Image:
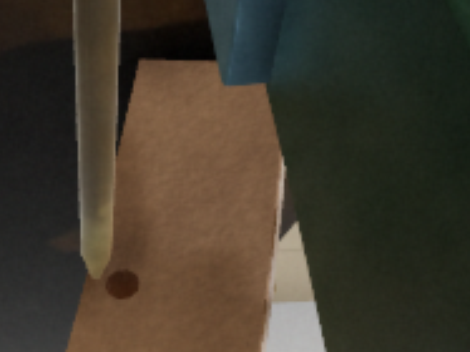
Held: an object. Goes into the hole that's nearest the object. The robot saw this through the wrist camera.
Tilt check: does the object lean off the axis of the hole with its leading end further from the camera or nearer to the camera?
further
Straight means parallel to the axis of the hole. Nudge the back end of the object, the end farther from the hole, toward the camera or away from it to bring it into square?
Away from it
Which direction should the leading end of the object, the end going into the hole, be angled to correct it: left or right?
right
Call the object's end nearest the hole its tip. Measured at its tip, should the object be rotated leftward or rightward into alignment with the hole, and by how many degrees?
Rightward, 7°
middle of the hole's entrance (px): (122,284)
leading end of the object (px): (96,275)
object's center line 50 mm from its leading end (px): (94,161)
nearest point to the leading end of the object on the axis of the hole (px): (119,274)
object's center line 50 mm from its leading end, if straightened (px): (50,149)
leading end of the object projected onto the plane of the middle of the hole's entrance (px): (100,285)
